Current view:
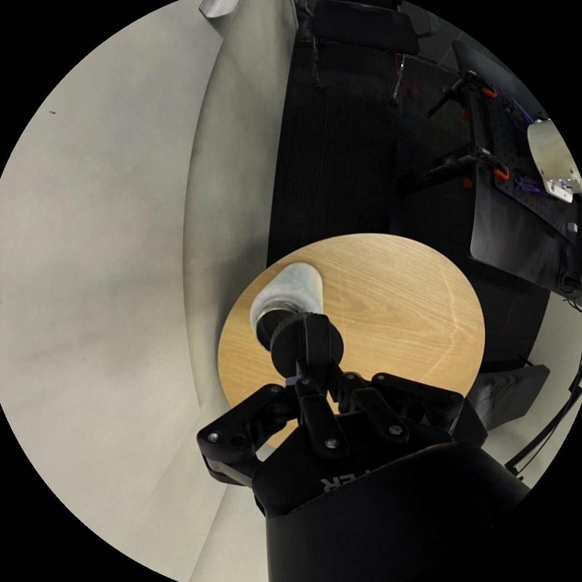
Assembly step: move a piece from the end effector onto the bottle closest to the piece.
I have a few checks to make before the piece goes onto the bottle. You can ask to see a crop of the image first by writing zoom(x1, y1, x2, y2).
zoom(220, 270, 370, 420)
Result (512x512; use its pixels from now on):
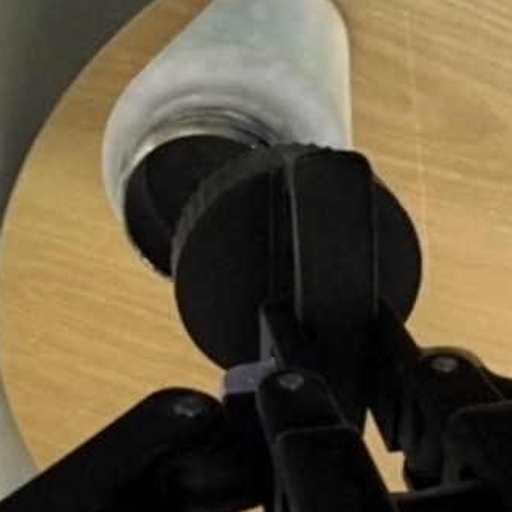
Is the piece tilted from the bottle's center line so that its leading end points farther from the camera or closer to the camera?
farther
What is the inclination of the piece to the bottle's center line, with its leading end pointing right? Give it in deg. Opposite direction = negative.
-12
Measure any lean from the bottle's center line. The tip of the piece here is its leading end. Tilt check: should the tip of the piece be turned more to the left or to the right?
right
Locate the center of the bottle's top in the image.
[206, 216]
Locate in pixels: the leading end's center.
[289, 253]
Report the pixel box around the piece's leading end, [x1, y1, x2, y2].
[172, 141, 402, 352]
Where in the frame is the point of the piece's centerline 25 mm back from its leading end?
[304, 291]
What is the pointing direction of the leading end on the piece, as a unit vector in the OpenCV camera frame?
[-0.10, -0.17, 0.98]
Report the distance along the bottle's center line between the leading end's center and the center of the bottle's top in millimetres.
11 mm
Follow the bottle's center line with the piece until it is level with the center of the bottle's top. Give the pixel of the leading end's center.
[292, 235]
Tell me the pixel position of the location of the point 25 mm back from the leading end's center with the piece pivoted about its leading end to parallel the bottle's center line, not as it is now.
[282, 298]
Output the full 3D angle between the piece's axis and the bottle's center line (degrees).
14
